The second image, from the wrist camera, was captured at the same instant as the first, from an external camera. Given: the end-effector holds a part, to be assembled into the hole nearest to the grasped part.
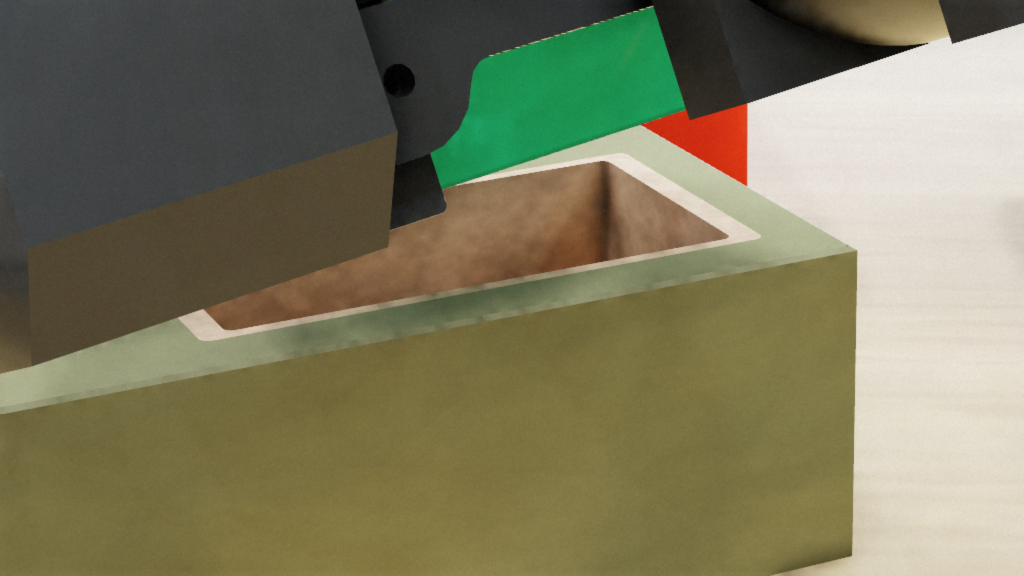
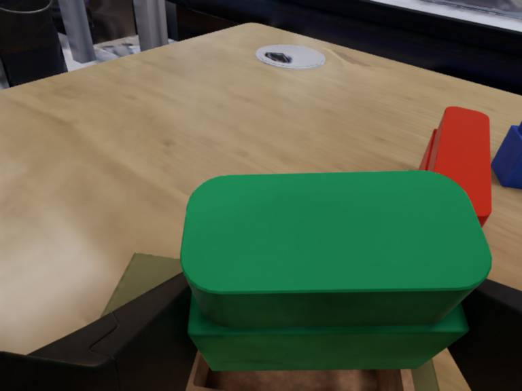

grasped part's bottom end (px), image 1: (427, 114)
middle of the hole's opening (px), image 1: (431, 239)
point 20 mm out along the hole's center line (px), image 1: (425, 89)
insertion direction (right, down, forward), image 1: [0.03, 0.93, 0.35]
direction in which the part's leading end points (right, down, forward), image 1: [-0.03, 0.80, 0.59]
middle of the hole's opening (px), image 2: (301, 348)
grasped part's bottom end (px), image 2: (310, 318)
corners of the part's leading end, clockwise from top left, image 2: (217, 275), (397, 272), (419, 369), (210, 371)
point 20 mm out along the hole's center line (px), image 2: (309, 315)
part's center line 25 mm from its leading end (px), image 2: (316, 288)
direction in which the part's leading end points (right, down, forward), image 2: [0.04, 0.59, 0.81]
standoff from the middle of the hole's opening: 16 mm
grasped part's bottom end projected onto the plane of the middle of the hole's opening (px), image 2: (303, 344)
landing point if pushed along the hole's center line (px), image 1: (432, 234)
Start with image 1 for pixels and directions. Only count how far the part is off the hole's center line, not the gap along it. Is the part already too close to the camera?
No
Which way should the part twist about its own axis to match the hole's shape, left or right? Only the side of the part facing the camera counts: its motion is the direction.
left
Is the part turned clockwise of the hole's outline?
No.
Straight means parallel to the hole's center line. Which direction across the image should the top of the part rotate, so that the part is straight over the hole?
Left
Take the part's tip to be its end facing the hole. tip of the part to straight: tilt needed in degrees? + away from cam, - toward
-15.9°
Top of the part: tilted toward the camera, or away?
Toward
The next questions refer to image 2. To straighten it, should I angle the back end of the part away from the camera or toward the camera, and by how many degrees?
Away from the camera, 16.0 degrees
